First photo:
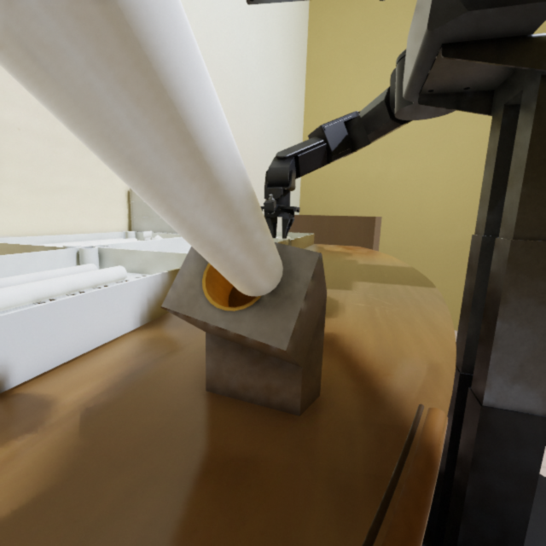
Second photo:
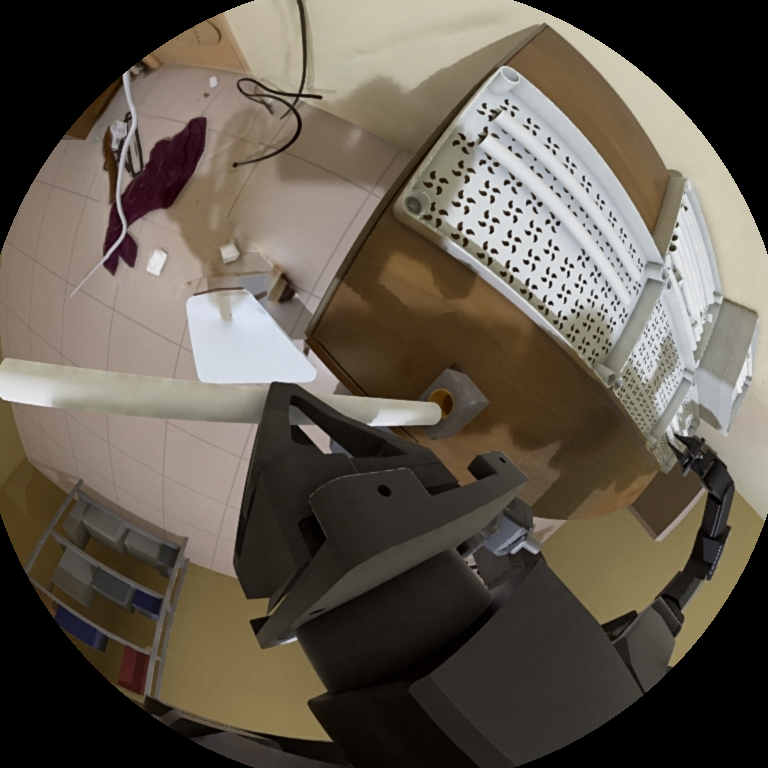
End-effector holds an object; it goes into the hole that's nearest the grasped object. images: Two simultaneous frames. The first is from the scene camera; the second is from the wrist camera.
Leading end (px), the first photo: [256, 270]
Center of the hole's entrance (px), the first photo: [235, 276]
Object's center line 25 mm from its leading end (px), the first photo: [235, 238]
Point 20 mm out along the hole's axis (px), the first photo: [213, 250]
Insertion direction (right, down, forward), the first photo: [0.20, 0.39, 0.90]
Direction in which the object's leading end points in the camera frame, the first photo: [0.16, 0.30, 0.94]
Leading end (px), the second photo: [432, 413]
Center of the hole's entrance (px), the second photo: [440, 404]
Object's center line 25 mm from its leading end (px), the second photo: [411, 413]
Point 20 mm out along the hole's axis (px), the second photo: [427, 403]
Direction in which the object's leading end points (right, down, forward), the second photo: [0.73, 0.09, 0.68]
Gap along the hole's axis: 4.9 mm
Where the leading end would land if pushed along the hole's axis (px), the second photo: [435, 413]
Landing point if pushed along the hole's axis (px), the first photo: [260, 276]

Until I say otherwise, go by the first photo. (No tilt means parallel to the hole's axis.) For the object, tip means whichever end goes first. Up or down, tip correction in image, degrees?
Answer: Down 5.7°

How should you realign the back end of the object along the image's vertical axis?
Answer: Tilt it up

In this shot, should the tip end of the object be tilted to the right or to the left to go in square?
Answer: It should be tilted to the right.

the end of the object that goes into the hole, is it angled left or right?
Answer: left
